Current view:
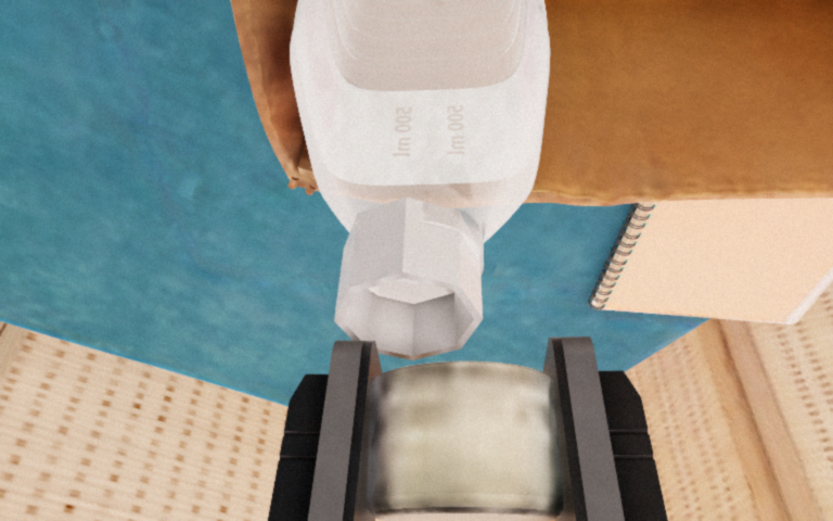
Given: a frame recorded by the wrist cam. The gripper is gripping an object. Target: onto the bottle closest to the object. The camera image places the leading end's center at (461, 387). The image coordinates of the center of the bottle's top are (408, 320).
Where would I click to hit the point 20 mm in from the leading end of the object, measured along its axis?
(464, 510)

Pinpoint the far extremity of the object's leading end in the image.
(458, 407)

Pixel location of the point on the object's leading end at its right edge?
(555, 387)

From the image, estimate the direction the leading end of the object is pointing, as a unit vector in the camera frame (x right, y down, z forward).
[0.01, -0.90, 0.43]

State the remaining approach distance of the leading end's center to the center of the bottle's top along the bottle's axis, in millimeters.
10.2 mm

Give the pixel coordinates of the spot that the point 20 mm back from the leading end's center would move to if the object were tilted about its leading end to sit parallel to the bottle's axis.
(464, 502)

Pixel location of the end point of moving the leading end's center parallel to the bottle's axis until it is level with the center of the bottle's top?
(460, 338)

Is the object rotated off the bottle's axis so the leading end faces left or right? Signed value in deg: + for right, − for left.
0

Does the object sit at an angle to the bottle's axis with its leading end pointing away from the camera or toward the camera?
Toward

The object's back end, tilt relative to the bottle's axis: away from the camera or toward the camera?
Away

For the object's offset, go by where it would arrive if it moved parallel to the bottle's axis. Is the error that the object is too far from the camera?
Yes

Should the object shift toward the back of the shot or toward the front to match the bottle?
Toward the front

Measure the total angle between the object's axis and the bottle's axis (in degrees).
16°
